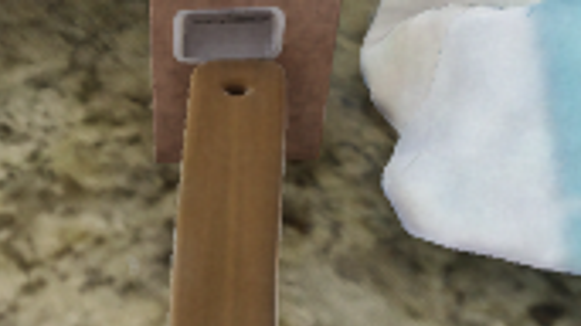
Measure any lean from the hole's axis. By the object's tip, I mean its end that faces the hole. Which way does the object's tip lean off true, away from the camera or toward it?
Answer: Away

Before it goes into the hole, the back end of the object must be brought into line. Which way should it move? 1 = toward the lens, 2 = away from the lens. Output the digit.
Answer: 2

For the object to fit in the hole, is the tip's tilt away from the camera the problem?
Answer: Yes

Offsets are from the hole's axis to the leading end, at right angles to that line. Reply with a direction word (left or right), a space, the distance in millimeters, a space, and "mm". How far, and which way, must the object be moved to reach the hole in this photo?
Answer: left 2.9 mm

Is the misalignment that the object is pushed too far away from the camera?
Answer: Yes

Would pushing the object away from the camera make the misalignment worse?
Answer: Yes
